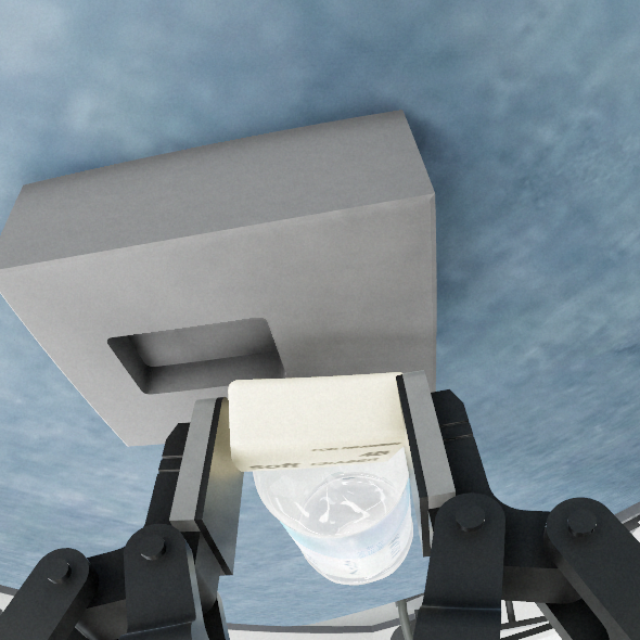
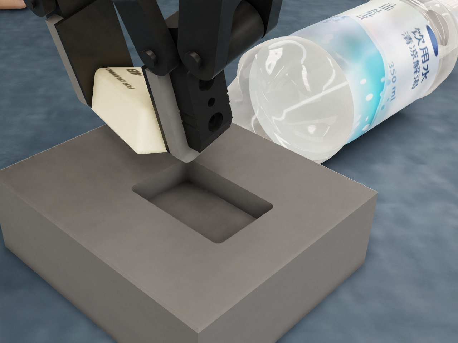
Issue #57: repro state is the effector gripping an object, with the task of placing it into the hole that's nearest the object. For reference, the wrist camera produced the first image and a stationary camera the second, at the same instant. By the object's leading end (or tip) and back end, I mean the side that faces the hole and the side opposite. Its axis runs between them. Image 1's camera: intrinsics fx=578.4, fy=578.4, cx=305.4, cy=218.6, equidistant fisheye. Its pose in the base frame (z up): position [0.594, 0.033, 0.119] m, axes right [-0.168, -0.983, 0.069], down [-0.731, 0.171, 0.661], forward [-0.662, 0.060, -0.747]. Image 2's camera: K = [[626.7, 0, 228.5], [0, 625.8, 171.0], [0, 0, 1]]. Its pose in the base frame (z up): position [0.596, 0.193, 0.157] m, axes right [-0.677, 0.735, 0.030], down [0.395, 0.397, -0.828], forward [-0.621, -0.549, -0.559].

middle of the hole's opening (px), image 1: (198, 360)
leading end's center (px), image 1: (313, 393)
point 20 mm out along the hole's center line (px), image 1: (194, 428)
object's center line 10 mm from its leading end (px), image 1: (317, 433)
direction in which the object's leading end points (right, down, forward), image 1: [-0.09, -0.81, 0.59]
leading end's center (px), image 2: (145, 128)
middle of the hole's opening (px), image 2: (201, 197)
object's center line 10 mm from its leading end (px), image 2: (148, 101)
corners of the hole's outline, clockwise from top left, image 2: (128, 188), (187, 157), (276, 206), (218, 245)
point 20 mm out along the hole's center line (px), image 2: (201, 145)
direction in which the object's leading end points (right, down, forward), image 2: [-0.19, 0.89, 0.42]
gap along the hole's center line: 14 mm
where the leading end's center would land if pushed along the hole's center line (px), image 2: (146, 161)
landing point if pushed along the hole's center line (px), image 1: (309, 347)
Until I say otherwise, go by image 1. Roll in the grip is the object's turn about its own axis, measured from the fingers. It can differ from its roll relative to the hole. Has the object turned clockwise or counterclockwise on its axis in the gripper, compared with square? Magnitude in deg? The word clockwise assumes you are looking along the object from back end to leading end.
15° clockwise
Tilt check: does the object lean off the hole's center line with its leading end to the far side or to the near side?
near side
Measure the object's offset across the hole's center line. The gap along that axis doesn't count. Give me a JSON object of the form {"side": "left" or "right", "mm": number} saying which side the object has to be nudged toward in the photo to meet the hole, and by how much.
{"side": "left", "mm": 28}
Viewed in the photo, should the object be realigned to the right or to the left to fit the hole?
Left
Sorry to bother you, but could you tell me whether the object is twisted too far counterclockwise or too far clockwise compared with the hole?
Clockwise
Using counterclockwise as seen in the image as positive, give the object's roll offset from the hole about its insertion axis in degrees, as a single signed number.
-15
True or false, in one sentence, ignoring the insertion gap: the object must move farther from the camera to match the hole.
True, it must move farther from the camera.
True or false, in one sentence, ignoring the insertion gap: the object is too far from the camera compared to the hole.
False, it is not too far from the camera.
